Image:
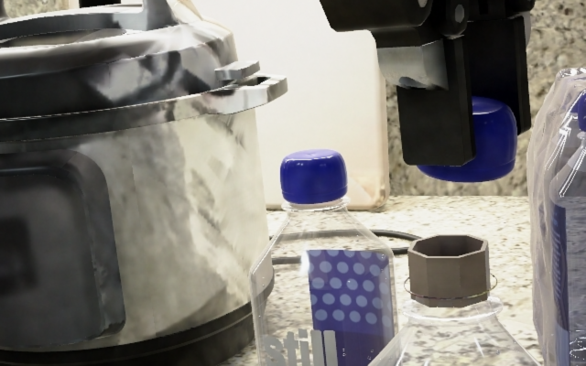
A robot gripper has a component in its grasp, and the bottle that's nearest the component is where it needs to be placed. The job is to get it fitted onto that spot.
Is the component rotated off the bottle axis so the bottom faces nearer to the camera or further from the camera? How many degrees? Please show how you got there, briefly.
If it were straight, the component would be seen about 77° from end-on
It's seen about 72° from end-on
Its upper end leans 77 - 72 = 5° nearer to the camera, so its bottom points further from the camera
Answer: 5° further
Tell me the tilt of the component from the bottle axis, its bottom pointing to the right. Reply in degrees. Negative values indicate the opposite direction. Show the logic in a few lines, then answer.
Bottom at (464, 167)
10 mm back along its center line: (465, 137)
If it were straight, that would be at (462, 136)
The difference has a component of 2.7 px to the right
At about 3.21 px/mm, that's 2.7 / 3.21 = 0.8 mm
Its upper end leans asin(0.8 / 10) = 5° that way, so its bottom points to the left
Answer: -5
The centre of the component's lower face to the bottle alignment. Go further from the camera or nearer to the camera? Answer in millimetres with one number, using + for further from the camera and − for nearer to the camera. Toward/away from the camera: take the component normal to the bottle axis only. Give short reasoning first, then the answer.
Bottom at (464, 167), bottle at (447, 245)
Gap along the axis ≈ 25.1 mm
Pushed straight on, it lands at (468, 242)
Its miss has a component of 2.0 px further from the camera
Scale that way ≈ 0.94 px/mm
Offset = 2.0 / 0.94 = 2.1 mm
Answer: -2.1
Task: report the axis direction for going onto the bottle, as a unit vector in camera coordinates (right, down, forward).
[0.10, 0.97, 0.23]
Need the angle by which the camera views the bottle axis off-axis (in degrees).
72
